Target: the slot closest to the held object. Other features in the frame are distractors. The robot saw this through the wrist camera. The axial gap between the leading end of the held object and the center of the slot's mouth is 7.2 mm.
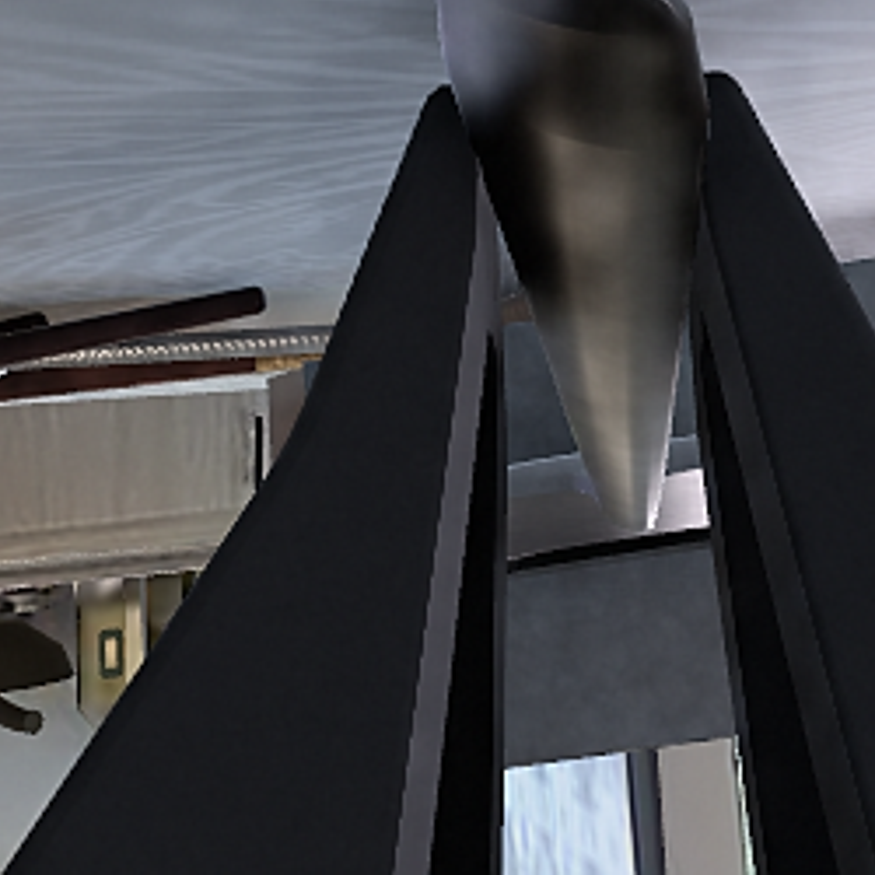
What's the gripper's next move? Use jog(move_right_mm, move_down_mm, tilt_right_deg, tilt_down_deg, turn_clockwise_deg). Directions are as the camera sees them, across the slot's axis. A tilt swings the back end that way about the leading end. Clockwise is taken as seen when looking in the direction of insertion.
jog(-0.8, 0.6, -10, 13, 0)
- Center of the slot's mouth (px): (630, 538)
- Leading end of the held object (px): (626, 538)
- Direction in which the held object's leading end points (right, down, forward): [0.02, 0.38, 0.93]
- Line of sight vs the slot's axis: 12 degrees
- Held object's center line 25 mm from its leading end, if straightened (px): (585, 555)
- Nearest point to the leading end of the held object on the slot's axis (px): (620, 542)
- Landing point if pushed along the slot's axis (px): (636, 534)
